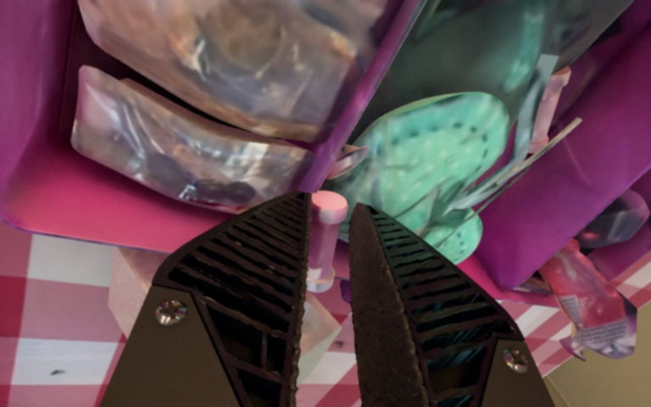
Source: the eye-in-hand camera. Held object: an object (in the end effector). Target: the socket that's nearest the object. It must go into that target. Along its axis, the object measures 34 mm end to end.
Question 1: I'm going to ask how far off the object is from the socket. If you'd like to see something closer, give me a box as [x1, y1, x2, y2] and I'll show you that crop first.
[230, 140, 470, 380]
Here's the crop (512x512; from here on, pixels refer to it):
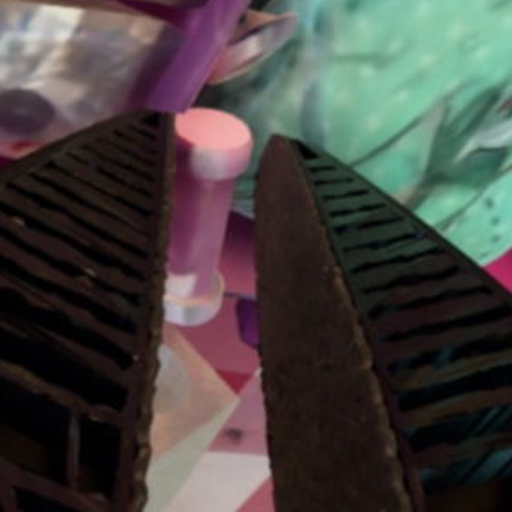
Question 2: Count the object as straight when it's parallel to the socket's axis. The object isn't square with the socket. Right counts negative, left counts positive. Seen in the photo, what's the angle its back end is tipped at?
12°
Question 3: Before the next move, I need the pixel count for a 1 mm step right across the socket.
5.8
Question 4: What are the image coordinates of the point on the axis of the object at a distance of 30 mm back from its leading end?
[216, 149]
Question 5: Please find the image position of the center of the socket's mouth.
[149, 374]
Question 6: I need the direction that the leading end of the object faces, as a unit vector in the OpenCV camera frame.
[-0.18, 0.85, 0.50]
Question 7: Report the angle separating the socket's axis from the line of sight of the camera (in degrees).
42°
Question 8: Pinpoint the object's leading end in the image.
[182, 300]
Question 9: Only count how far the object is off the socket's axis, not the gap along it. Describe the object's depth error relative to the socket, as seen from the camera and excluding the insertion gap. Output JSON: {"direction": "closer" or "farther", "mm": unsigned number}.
{"direction": "farther", "mm": 3}
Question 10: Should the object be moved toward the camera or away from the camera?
toward the camera
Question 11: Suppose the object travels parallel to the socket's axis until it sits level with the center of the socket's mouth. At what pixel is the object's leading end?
[149, 361]
